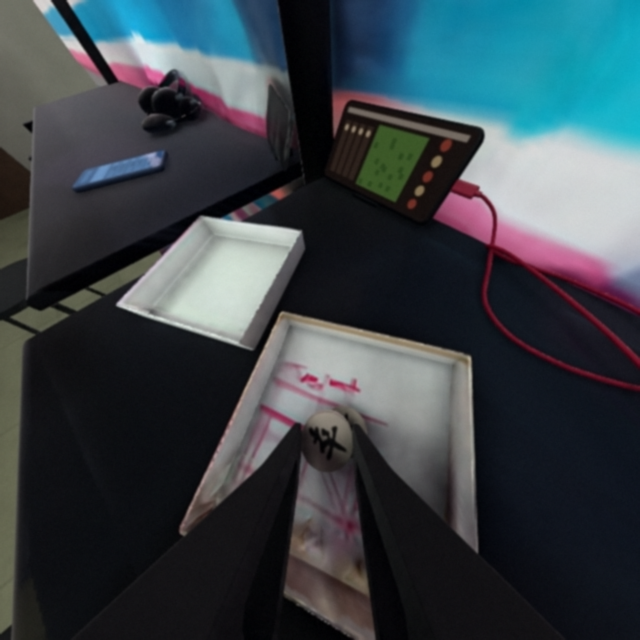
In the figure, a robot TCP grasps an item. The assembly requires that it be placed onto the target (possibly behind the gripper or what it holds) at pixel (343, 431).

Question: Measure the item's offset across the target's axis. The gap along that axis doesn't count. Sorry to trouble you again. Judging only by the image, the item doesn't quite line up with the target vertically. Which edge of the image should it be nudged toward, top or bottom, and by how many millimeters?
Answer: Top, 2.2 mm

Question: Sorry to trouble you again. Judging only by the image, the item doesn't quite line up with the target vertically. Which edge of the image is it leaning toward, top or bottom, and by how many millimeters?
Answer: Bottom, 2.2 mm

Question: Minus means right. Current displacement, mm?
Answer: 8.8 mm

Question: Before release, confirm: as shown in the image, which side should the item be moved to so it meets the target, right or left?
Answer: Right

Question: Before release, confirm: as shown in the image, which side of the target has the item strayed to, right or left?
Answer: Left

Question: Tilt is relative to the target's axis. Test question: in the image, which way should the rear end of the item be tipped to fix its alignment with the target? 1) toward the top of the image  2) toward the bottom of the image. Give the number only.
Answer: 1

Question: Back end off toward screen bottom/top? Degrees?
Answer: Toward screen bottom, 11°
